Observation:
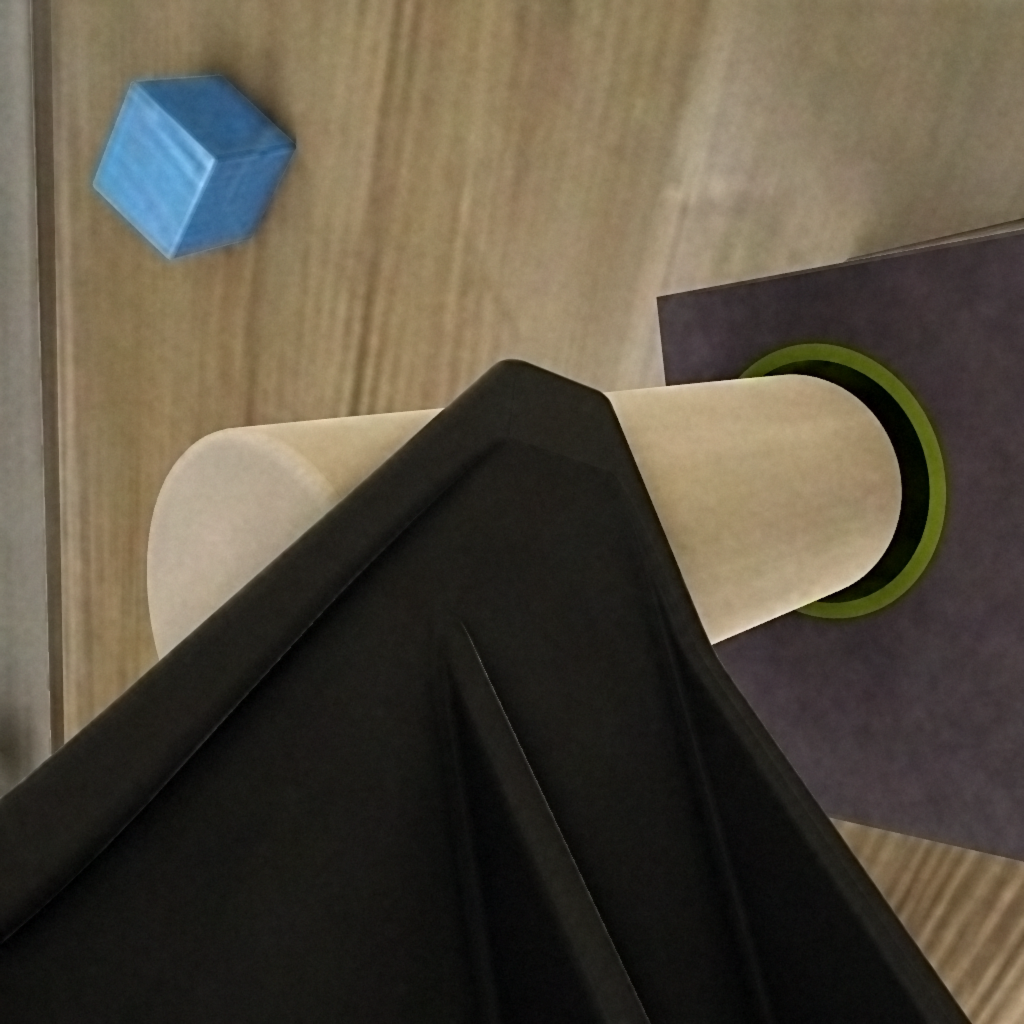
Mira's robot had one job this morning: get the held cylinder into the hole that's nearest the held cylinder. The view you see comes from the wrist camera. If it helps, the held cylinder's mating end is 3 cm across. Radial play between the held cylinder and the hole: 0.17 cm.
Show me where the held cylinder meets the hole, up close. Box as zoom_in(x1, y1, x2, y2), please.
zoom_in(524, 170, 1024, 670)
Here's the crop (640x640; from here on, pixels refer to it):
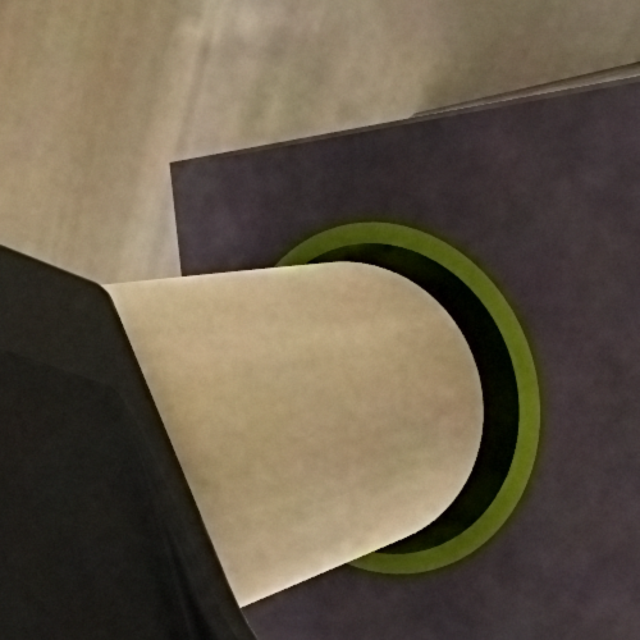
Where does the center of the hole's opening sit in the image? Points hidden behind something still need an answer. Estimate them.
(372, 400)
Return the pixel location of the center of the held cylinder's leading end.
(349, 404)
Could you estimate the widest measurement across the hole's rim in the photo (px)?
314
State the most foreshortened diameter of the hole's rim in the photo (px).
266
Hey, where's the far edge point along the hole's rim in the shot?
(251, 432)
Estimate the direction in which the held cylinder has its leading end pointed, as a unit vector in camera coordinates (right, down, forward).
[0.66, -0.14, 0.74]
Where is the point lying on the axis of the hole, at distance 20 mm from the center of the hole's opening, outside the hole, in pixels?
(259, 430)
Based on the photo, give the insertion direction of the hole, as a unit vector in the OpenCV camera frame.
[0.73, -0.16, 0.66]
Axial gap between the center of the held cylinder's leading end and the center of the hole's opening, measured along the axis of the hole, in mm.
4.1 mm
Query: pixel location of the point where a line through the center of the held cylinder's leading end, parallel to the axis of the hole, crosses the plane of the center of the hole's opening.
(370, 398)
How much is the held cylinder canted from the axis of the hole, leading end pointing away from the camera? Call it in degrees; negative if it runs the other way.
6
